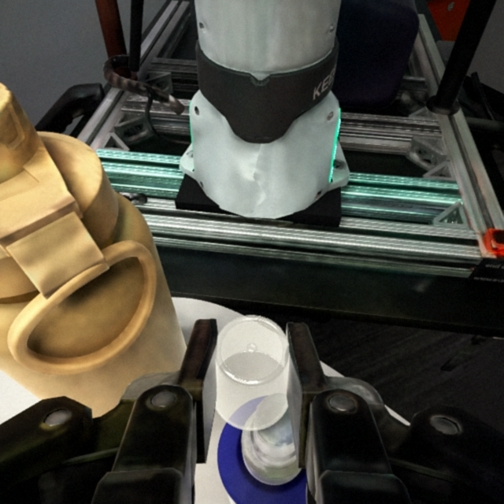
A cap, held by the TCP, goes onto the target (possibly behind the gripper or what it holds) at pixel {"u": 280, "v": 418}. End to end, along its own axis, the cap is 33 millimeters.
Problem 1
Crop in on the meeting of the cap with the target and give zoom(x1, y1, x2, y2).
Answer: zoom(180, 300, 350, 470)
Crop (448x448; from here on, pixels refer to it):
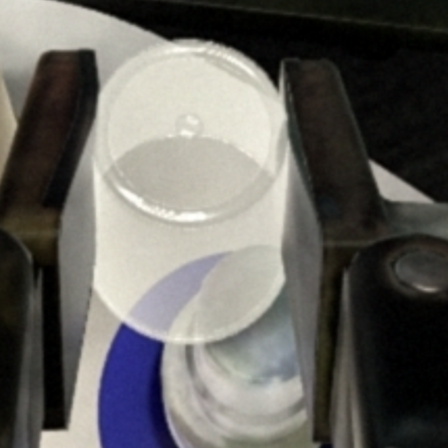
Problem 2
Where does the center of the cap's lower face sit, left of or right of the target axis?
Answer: left
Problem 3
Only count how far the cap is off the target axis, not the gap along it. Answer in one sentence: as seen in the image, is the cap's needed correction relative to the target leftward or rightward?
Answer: Its needed correction is rightward.
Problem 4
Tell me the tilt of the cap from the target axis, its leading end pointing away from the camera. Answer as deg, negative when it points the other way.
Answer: 0.7
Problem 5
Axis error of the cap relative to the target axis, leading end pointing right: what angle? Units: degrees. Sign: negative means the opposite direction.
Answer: -0.3
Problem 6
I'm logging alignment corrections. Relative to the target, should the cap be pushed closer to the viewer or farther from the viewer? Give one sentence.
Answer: It should be pushed closer to the viewer.
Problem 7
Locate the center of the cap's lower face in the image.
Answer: [188, 231]
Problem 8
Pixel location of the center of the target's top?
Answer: [264, 311]
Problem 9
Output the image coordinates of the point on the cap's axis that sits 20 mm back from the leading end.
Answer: [188, 173]
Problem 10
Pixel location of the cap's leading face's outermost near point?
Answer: [174, 344]
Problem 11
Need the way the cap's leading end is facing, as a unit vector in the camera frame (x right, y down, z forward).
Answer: [-0.01, 0.62, 0.79]
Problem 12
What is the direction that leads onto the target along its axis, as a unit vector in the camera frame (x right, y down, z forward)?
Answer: [0.00, 0.63, 0.78]
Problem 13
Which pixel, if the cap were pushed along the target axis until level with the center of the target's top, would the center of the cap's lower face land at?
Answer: [187, 247]
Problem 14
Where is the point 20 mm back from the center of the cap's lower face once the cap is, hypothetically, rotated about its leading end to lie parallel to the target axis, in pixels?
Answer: [188, 171]
